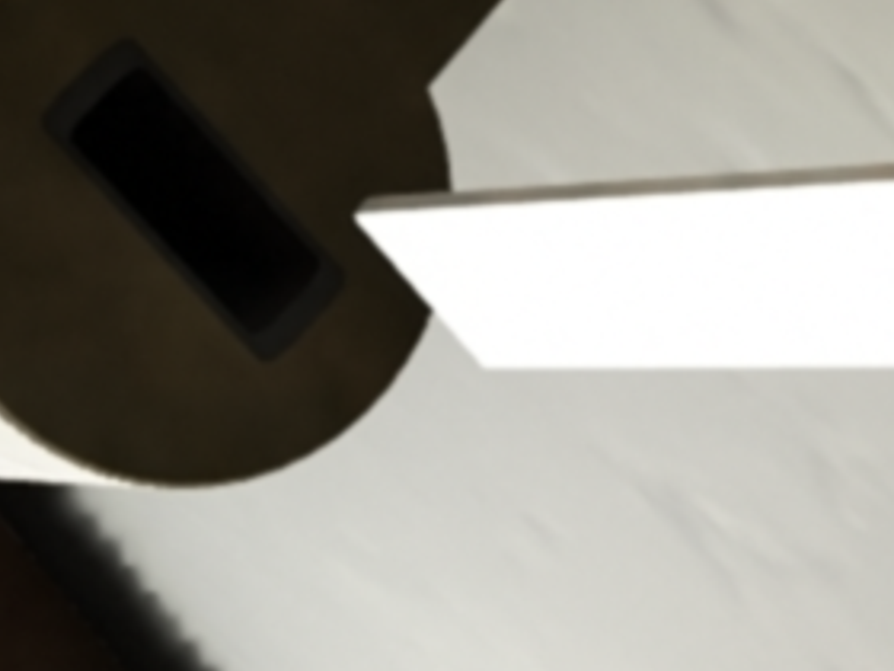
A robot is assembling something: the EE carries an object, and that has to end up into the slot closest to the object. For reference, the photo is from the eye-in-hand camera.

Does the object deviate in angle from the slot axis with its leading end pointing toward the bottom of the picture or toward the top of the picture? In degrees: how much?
0°
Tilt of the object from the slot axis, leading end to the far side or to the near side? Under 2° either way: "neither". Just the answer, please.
neither
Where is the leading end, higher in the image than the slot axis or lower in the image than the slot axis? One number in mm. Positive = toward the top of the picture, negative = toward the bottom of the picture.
-6
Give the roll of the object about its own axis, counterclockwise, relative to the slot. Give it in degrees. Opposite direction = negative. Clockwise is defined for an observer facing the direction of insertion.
-1
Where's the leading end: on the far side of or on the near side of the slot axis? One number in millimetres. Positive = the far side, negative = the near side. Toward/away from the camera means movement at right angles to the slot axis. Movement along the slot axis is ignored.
+6
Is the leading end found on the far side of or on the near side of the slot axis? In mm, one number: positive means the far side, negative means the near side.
+6
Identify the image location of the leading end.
(430, 282)
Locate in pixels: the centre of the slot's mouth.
(197, 201)
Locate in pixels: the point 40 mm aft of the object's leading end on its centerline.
(779, 271)
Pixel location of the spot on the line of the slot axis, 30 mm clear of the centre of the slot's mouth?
(412, 190)
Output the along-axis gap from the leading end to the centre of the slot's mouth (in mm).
21 mm
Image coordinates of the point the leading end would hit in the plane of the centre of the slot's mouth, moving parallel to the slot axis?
(281, 285)
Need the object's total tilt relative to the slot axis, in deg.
1°
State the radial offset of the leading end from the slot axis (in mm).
8 mm
